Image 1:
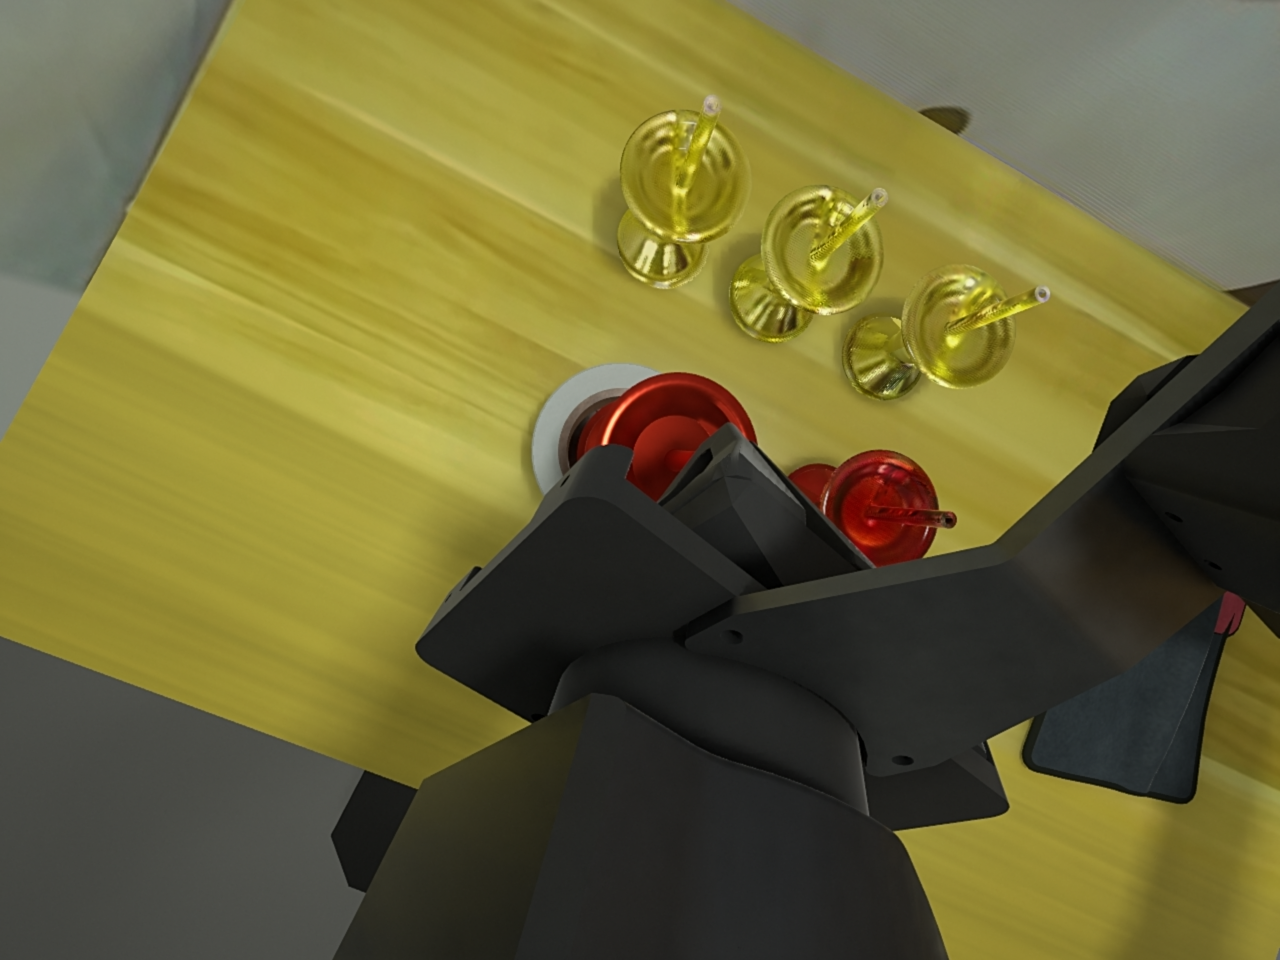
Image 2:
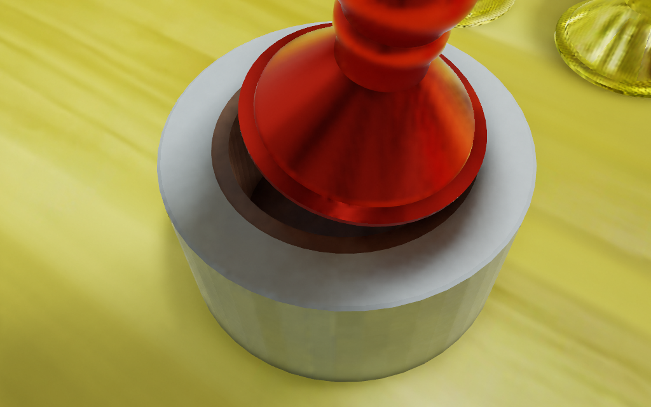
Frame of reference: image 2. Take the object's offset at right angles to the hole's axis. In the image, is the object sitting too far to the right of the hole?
Yes

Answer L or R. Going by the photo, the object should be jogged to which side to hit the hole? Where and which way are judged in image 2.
L

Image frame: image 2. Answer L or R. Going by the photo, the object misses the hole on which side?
R

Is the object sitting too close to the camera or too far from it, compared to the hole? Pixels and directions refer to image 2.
Too close

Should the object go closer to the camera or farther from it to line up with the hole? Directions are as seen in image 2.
Farther

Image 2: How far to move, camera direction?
4 mm away from the camera.

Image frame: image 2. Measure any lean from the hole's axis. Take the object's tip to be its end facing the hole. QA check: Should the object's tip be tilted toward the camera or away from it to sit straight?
The tip should be tilted 5° toward the camera.

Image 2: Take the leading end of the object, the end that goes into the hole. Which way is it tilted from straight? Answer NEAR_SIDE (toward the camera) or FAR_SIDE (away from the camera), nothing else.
FAR_SIDE

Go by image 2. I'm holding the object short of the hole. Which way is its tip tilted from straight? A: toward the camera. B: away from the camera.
B

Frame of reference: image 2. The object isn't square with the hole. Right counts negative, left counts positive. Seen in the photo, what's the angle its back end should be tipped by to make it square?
8°

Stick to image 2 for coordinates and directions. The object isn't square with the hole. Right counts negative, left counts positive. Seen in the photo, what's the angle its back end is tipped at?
-8°

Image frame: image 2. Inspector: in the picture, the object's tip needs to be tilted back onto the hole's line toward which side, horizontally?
Right
